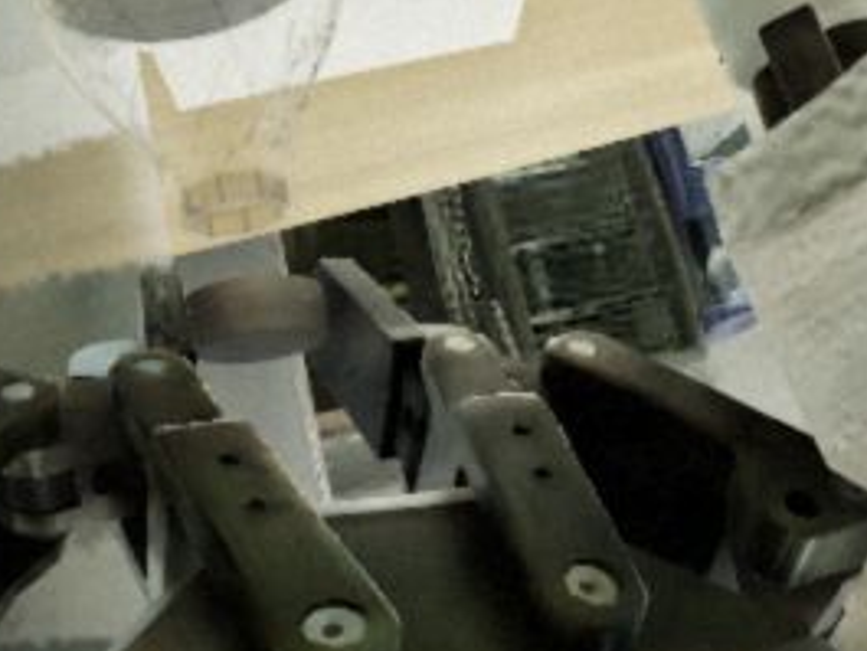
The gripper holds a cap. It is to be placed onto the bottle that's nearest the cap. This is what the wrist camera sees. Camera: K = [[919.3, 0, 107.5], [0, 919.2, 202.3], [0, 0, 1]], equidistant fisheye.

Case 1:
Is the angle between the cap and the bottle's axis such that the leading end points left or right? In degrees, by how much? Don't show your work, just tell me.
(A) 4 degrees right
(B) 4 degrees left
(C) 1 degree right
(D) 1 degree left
A
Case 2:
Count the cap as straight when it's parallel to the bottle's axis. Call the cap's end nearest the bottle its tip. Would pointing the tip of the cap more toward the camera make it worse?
No
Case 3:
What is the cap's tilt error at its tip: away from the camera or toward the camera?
The tip is off by 2° away from the camera.
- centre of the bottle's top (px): [236, 219]
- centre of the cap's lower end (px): [250, 297]
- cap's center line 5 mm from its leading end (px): [254, 323]
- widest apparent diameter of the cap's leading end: 145 px
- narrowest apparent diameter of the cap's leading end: 42 px
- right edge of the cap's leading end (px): [322, 287]
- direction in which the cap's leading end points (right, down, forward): [-0.07, -0.92, 0.40]
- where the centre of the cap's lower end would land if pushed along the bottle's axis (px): [235, 218]
